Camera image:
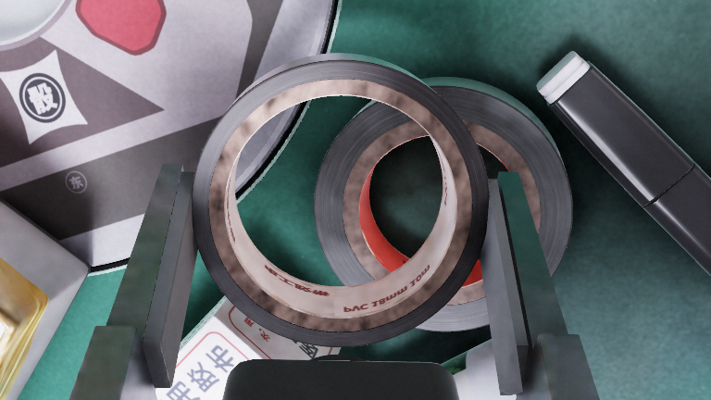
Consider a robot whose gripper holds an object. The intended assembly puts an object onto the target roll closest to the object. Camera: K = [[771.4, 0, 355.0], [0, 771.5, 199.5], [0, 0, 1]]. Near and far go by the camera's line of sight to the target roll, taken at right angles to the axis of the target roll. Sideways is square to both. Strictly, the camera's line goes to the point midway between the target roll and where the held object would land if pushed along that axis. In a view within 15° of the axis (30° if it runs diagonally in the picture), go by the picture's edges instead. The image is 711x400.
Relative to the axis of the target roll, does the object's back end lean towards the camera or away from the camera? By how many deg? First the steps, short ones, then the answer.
Leading end at (339, 188)
10 mm back along its center line: (340, 200)
If it were straight, that would be at (330, 201)
The difference has a component of 5.0 px towards the camera
At about 4.5 px/mm, that's 5.0 / 4.5 = 1.1 mm
Its back end leans asin(1.1 / 10) = 6° that way, so its leading end points away from the camera
Answer: 6 degrees towards
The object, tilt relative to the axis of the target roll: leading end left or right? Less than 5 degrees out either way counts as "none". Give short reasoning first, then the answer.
Leading end at (339, 188)
10 mm back along its center line: (340, 200)
If it were straight, that would be at (330, 201)
The difference has a component of 8.8 px right
At about 4.77 px/mm, that's 8.8 / 4.77 = 1.8 mm
Its back end leans asin(1.8 / 10) = 10° that way, so its leading end points left
Answer: Left
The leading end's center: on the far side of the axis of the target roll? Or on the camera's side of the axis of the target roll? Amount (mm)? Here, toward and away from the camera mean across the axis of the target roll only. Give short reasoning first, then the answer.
Leading end at (339, 188), target roll at (439, 215)
Gap along the axis ≈ 18.6 mm
Pushed straight on, it lands at (353, 168)
Its miss has a component of 9.3 px towards the camera
Scale that way ≈ 3.91 px/mm
Offset = 9.3 / 3.91 = 2.4 mm
Answer: 2.4 mm to the camera's side
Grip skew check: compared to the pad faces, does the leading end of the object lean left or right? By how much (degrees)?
1 degree left
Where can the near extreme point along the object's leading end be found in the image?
(388, 61)
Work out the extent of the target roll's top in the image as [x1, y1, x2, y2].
[313, 86, 573, 330]
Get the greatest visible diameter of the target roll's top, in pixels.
260
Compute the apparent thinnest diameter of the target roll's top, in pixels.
244
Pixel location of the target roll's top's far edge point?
(390, 321)
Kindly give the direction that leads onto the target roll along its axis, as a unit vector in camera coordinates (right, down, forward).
[0.17, -0.29, 0.94]
